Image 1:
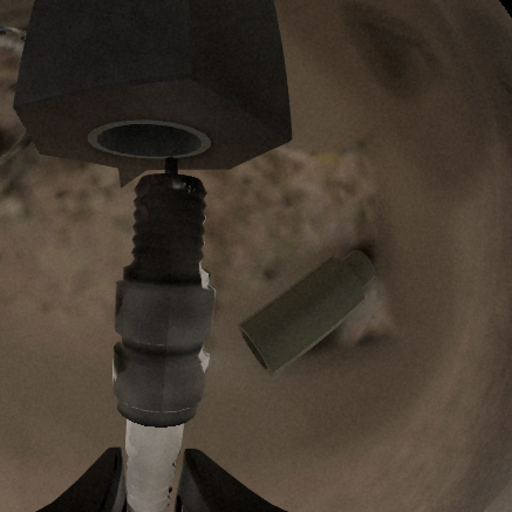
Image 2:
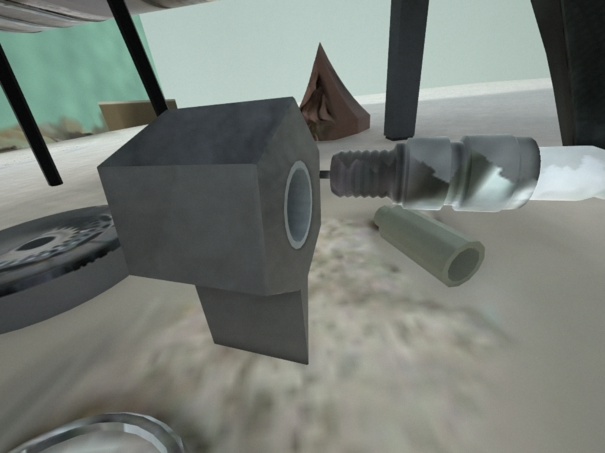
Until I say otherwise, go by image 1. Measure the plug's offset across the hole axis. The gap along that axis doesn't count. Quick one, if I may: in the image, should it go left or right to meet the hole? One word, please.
left
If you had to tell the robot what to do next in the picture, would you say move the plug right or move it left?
I'd say move it left.
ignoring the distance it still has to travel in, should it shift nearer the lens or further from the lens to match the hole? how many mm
further from the lens, 8.0 mm
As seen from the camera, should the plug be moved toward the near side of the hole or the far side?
far
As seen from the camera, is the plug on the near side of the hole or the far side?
near
